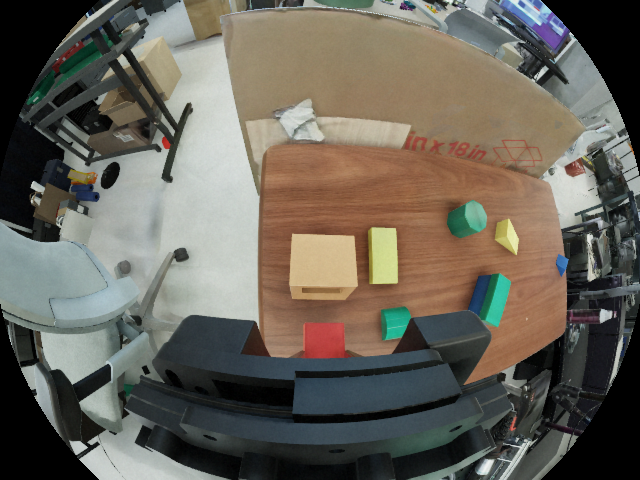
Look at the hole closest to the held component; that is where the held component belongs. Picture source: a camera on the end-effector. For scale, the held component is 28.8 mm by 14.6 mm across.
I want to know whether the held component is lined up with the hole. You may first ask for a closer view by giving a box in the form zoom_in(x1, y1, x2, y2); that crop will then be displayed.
zoom_in(260, 270, 380, 390)
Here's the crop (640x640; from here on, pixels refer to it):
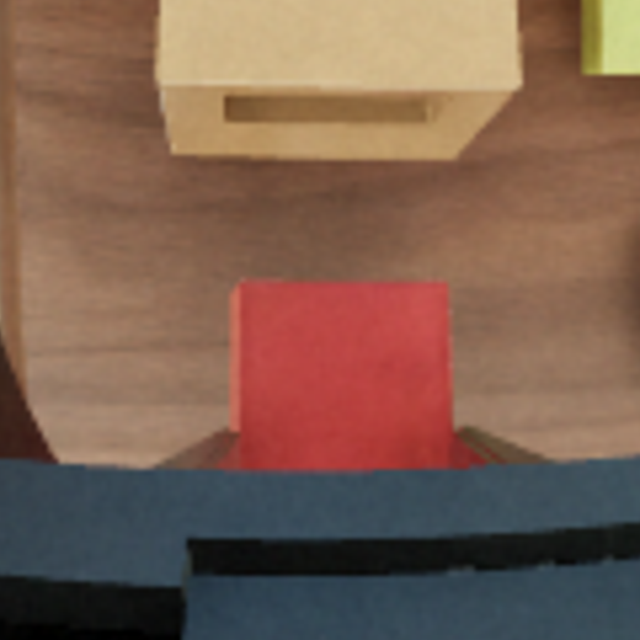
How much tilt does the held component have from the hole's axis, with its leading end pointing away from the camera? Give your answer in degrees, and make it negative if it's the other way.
-2
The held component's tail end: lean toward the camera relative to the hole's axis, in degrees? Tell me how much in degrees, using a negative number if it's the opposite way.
-2
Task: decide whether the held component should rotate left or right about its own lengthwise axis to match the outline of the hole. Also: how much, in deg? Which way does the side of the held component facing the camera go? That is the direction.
left, 4 degrees
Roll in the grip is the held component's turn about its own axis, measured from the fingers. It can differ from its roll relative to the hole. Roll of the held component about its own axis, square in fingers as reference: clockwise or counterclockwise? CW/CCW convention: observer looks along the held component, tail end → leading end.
clockwise
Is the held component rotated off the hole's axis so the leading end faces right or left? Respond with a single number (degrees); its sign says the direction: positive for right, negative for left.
0
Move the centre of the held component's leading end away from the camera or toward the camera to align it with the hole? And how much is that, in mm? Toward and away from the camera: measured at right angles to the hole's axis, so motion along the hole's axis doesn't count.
Hard to tell from this view: probably between 2.0 mm toward and 12.0 mm away. I'd look again from closer, or from another side.
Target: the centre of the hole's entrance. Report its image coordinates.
(334, 110)
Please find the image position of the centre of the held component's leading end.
(338, 283)
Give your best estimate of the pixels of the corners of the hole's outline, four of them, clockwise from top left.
(223, 93), (453, 96), (432, 125), (224, 122)
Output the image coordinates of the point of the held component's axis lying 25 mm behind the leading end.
(339, 459)
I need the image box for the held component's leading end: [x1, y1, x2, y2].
[230, 278, 451, 285]
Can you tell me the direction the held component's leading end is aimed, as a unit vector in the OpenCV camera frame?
[-0.01, -0.91, 0.42]
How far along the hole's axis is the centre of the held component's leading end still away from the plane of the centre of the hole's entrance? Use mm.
25.0 mm
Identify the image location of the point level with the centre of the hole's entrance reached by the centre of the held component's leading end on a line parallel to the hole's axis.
(337, 111)
